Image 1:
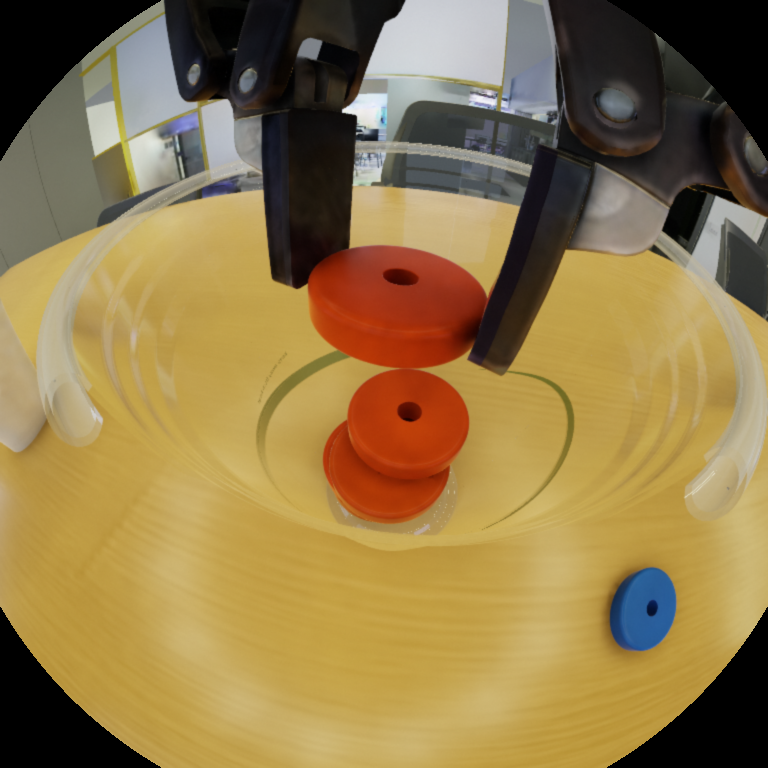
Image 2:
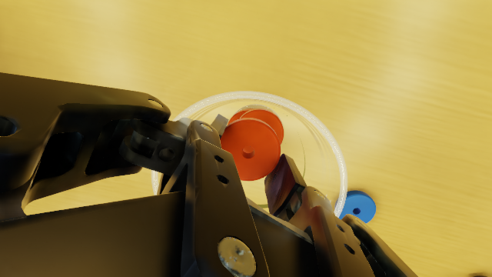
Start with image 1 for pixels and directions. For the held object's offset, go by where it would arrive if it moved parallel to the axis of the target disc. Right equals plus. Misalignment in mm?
-6.2 mm

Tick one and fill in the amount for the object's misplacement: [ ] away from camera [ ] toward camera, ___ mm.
Away from camera, 0.9 mm

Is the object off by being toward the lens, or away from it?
Away from the lens, 0.9 mm.

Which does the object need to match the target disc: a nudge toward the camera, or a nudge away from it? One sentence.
It needs a nudge toward the camera.

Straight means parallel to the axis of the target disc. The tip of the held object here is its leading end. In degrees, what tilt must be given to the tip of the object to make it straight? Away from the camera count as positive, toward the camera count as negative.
+2°

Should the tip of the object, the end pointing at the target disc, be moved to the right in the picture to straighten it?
Yes

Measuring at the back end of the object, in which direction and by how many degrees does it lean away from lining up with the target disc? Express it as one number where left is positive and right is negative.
-4°

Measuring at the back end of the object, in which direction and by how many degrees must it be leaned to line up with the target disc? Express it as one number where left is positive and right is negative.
+4°
